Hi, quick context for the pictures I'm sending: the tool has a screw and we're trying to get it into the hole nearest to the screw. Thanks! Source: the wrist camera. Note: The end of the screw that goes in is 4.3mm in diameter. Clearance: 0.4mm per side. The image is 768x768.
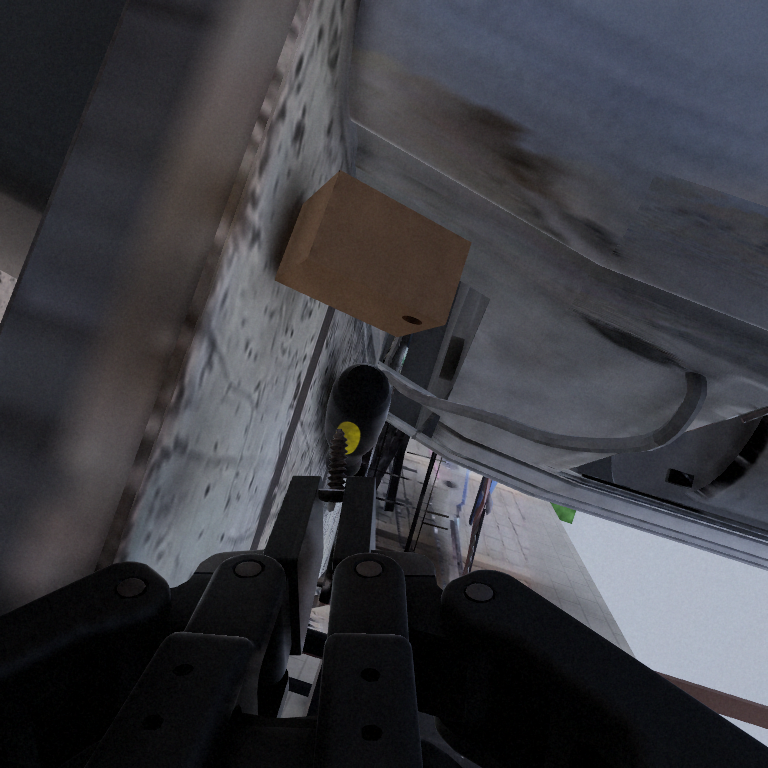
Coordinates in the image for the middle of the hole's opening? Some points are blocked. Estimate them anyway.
[412, 320]
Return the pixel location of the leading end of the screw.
[339, 428]
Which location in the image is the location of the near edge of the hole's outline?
[413, 317]
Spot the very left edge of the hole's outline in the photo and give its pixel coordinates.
[401, 316]
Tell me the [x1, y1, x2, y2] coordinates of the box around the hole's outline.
[402, 315, 422, 324]
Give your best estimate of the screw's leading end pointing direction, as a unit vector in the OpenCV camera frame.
[0.05, -0.98, 0.18]
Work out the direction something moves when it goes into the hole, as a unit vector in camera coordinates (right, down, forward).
[0.31, -0.93, 0.20]
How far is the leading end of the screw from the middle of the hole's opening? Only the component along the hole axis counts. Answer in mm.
31.3 mm
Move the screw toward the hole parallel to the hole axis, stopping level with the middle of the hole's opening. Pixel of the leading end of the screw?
[381, 306]
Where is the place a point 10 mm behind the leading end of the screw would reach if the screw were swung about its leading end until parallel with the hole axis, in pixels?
[325, 470]
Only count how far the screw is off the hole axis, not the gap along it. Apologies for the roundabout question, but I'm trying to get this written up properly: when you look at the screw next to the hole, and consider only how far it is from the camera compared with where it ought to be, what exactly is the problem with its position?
It's too close to the camera
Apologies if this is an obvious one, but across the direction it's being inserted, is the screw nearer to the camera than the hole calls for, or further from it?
nearer
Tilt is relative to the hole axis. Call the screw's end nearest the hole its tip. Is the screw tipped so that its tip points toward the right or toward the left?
Its tip points toward the left.
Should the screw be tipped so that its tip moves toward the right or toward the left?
Its tip should move toward the right.
